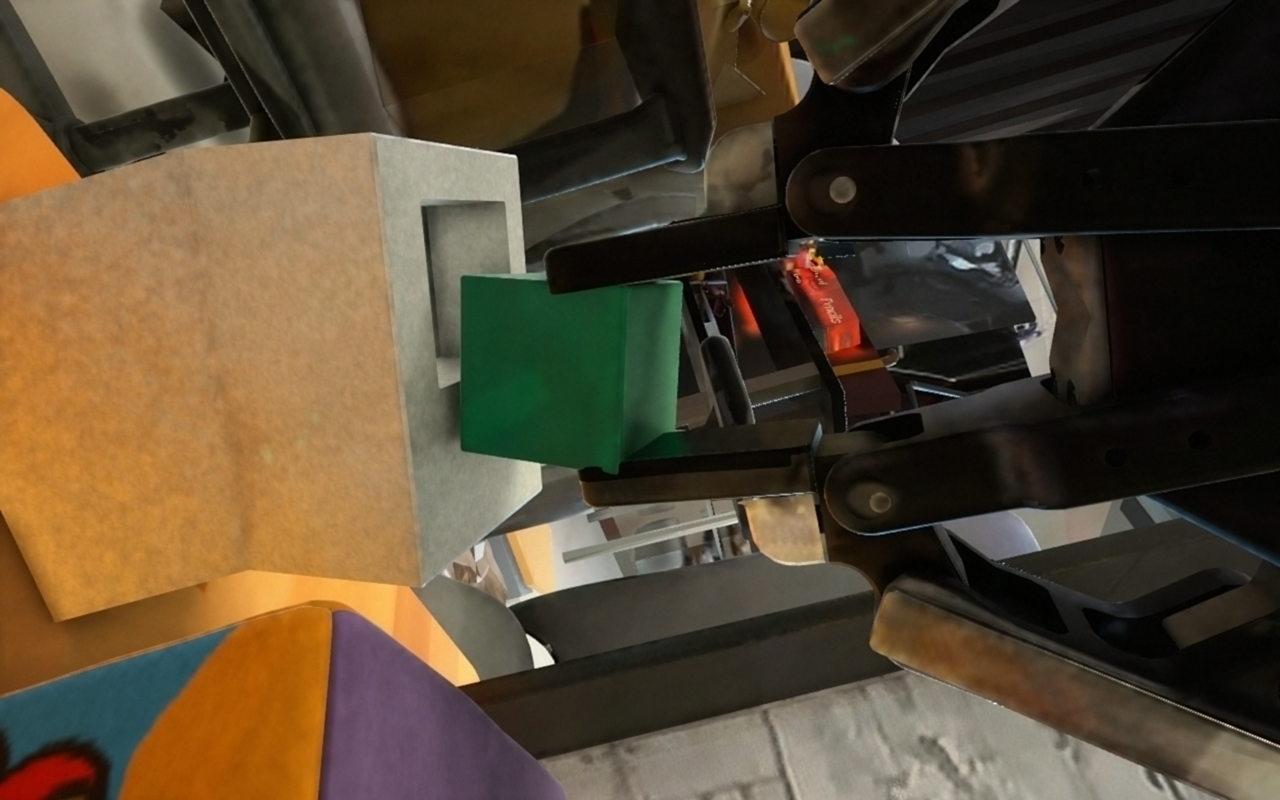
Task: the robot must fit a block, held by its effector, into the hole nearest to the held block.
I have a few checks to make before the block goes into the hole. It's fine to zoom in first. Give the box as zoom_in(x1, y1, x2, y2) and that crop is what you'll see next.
zoom_in(260, 160, 770, 670)
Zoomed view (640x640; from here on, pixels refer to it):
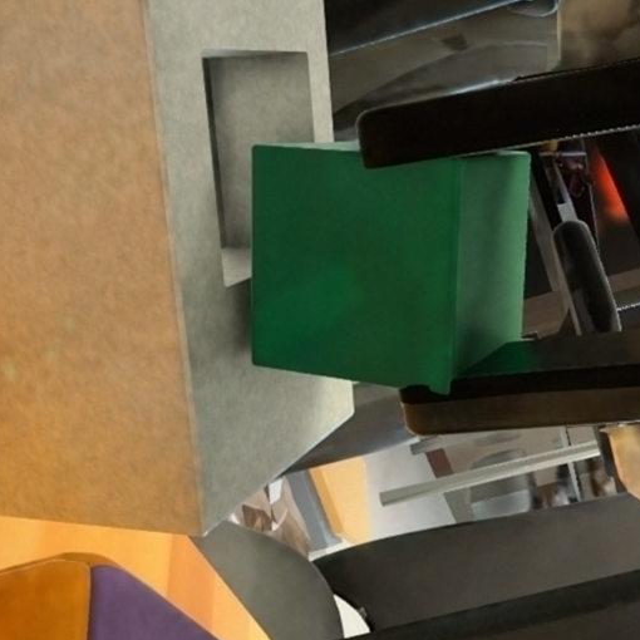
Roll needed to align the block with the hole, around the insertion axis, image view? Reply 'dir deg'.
ccw 3
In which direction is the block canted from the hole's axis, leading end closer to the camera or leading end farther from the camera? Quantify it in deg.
farther, 3°
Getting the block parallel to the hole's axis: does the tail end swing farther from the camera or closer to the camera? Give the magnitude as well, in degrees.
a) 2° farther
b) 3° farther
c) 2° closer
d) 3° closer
b
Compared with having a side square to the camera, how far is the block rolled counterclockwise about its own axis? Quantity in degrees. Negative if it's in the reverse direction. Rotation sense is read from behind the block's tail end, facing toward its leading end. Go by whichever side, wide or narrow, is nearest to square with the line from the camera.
9
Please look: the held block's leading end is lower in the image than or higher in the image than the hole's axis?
lower
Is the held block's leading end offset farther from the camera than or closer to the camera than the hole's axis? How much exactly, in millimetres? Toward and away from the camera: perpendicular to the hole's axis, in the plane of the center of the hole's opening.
farther, 1.2 mm
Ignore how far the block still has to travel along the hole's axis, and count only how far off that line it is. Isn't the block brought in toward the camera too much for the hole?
No
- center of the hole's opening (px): (269,160)
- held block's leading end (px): (305,245)
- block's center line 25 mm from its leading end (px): (465,260)
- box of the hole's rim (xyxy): [200, 48, 323, 287]
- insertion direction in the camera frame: [-0.96, -0.02, 0.29]
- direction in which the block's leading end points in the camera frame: [-0.94, -0.10, 0.33]
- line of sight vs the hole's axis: 61°
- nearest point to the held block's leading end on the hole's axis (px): (299,159)
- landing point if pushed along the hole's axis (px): (276,245)
